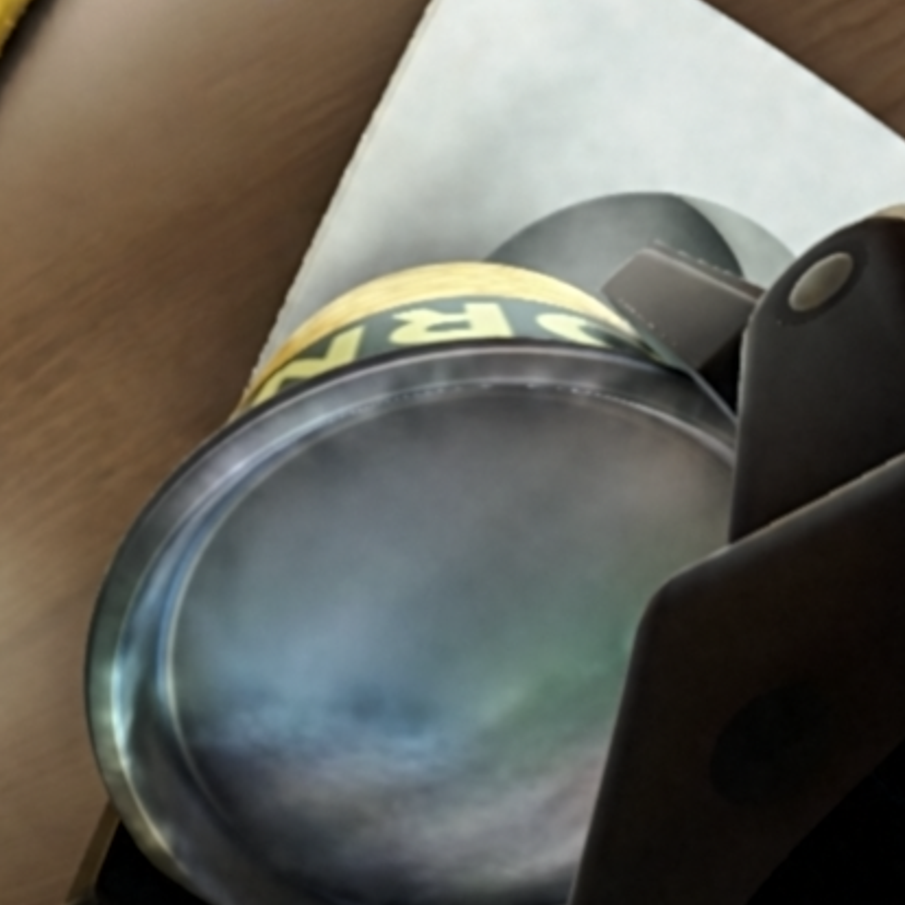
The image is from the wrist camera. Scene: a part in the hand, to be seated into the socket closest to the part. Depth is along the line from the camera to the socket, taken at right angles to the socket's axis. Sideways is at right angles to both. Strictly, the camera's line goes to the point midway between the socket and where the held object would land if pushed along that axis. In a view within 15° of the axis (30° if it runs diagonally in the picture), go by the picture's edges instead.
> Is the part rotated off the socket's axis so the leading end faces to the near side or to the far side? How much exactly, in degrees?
Far side, 4°

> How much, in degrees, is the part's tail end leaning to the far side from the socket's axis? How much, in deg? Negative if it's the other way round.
-4
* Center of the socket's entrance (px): [640, 423]
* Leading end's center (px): [463, 497]
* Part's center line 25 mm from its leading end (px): [474, 581]
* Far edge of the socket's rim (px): [711, 593]
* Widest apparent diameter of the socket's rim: 450 px
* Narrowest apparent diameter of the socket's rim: 406 px
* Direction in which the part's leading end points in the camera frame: [-0.02, -0.30, 0.96]
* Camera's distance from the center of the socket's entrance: 12.5 cm
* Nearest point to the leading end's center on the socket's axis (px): [647, 432]
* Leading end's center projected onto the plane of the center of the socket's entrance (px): [461, 486]
